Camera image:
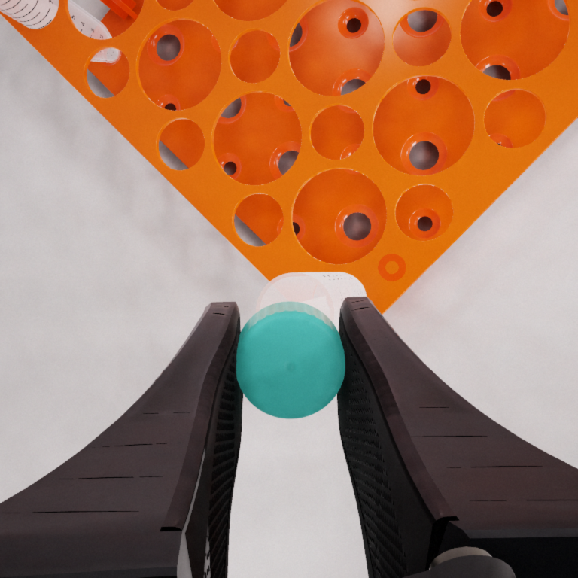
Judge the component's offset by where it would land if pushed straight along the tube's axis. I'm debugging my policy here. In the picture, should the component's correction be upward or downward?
Upward
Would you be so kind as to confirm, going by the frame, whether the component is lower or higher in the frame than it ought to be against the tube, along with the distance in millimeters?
Lower, 7.7 mm
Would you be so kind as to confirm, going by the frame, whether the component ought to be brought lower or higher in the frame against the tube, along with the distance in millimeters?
Higher, 7.7 mm
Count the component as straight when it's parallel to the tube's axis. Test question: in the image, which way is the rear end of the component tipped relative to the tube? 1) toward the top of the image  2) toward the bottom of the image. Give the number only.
2
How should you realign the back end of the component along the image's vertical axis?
Tilt it up
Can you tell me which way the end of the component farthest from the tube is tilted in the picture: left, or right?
Right
